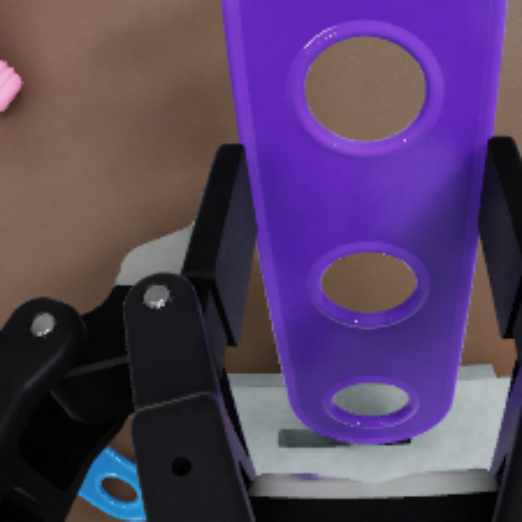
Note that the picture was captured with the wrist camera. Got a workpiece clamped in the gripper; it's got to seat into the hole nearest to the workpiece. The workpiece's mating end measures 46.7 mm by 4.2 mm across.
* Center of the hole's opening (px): (344, 437)
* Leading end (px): (372, 440)
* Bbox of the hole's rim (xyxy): [276, 425, 412, 447]
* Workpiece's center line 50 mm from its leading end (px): (370, 353)
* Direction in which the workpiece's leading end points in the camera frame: [-0.02, 0.80, 0.60]
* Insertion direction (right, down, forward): [0.00, 0.75, 0.66]
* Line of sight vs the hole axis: 26°
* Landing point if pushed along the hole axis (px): (373, 453)
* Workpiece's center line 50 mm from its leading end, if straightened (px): (366, 365)

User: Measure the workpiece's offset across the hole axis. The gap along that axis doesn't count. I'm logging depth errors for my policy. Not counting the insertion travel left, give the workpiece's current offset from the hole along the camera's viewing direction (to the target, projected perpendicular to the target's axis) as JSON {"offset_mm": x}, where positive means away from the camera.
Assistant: {"offset_mm": -7.8}

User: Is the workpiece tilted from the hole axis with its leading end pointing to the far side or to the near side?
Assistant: Near side

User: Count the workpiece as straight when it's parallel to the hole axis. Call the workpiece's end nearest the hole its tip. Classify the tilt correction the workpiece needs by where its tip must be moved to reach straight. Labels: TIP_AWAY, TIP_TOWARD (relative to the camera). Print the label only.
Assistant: TIP_AWAY

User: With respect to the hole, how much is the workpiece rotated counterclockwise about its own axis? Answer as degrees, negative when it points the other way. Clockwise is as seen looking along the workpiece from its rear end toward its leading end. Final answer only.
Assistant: -1

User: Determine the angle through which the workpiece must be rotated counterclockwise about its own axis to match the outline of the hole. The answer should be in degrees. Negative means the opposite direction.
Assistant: 1

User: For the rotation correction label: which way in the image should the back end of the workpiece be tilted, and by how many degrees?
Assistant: Left, 2°

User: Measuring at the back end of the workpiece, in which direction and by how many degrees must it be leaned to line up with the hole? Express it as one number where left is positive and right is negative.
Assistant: +2°
